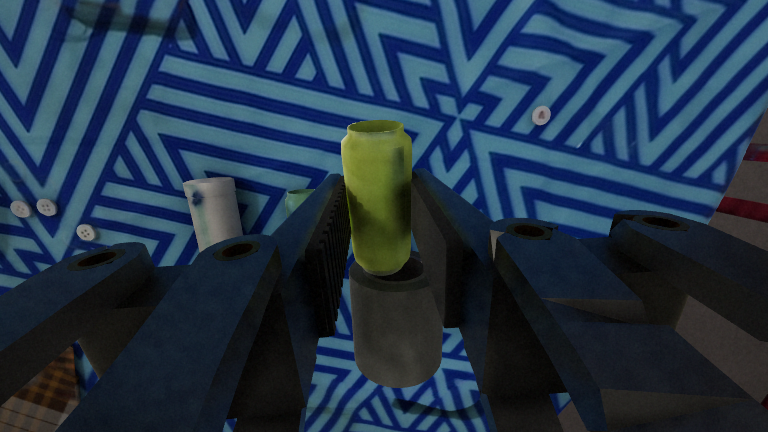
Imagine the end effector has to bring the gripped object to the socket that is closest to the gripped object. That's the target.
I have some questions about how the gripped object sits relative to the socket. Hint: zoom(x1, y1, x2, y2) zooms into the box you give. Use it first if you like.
zoom(240, 70, 510, 340)
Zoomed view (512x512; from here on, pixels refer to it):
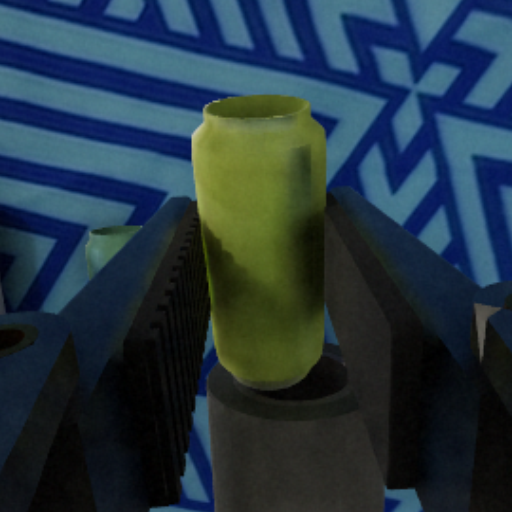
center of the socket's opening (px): (296,374)
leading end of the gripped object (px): (270,361)
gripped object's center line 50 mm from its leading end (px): (258,141)
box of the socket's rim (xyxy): [242, 352, 350, 400]
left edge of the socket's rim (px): (242,375)
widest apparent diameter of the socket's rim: 108 px
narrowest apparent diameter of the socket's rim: 48 px
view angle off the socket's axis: 64°
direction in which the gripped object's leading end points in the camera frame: [0.04, 0.86, 0.51]
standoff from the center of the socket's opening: 4 mm
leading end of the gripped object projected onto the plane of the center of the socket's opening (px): (271,379)

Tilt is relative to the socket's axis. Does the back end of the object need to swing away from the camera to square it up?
Yes

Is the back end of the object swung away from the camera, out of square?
No
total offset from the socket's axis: 6 mm
